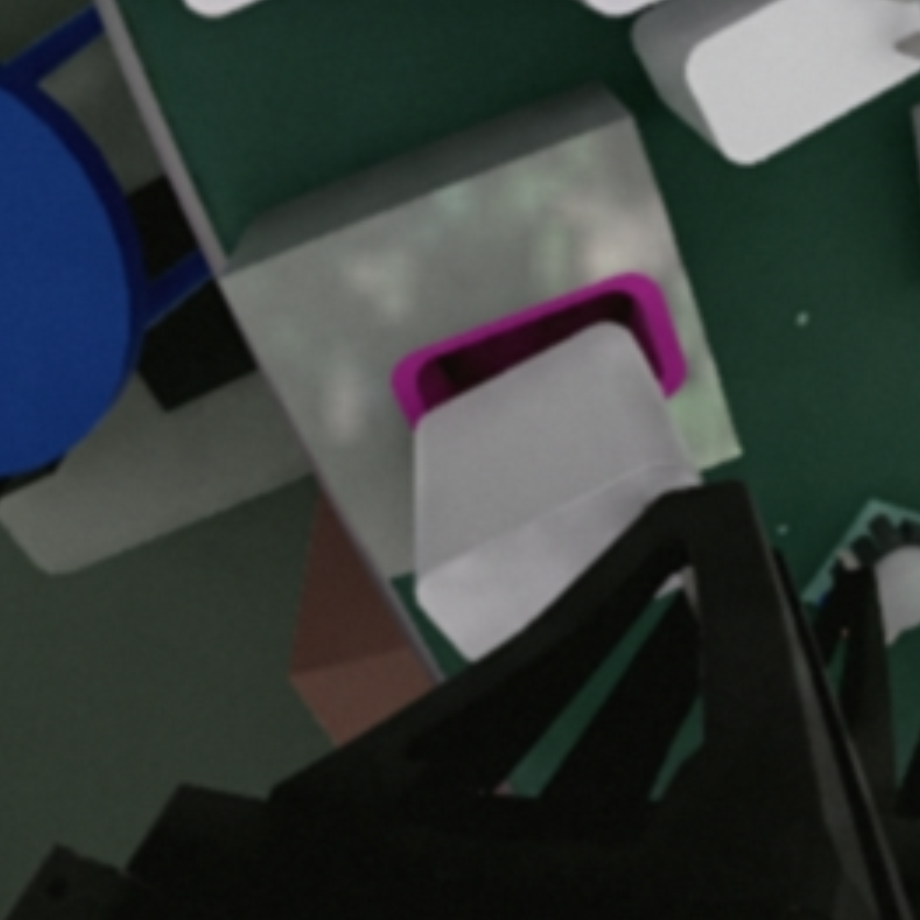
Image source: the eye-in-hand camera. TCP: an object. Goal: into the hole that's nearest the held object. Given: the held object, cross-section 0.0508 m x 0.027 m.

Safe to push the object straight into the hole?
Not yet. Twist the object 8.2° clockwise, as seen from its tail end. Move the object 2 mm right and 5 mm to the near side. Then guide it straight in.
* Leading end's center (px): (540, 416)
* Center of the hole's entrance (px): (541, 378)
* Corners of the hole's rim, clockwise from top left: (405, 367), (633, 281), (670, 387), (455, 466)
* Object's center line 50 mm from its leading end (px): (573, 571)
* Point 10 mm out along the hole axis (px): (546, 401)
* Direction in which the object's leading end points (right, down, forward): [-0.08, -0.38, 0.92]
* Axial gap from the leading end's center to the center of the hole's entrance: 7 mm
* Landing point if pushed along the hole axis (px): (536, 400)
